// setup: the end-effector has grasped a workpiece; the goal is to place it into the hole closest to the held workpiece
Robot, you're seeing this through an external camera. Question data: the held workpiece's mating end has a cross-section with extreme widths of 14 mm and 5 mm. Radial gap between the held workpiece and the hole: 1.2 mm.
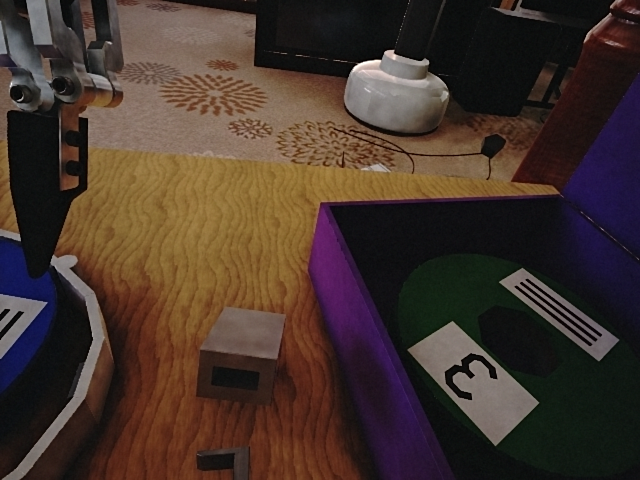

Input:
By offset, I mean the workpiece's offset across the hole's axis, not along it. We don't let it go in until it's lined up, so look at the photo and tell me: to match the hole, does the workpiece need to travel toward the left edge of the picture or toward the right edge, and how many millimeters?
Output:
Toward the left edge, 4.2 mm
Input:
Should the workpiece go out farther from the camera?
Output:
No
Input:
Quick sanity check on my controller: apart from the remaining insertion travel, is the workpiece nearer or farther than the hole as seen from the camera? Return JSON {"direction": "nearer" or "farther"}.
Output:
{"direction": "farther"}
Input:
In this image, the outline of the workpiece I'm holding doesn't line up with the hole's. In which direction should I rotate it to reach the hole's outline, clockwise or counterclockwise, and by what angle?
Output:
Clockwise, 5°.
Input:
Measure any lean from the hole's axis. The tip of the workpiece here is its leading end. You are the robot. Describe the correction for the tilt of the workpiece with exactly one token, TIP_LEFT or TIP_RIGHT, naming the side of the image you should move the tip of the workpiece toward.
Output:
TIP_RIGHT
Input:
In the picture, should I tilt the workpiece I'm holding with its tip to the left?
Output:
No
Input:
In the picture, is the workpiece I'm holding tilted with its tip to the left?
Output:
Yes
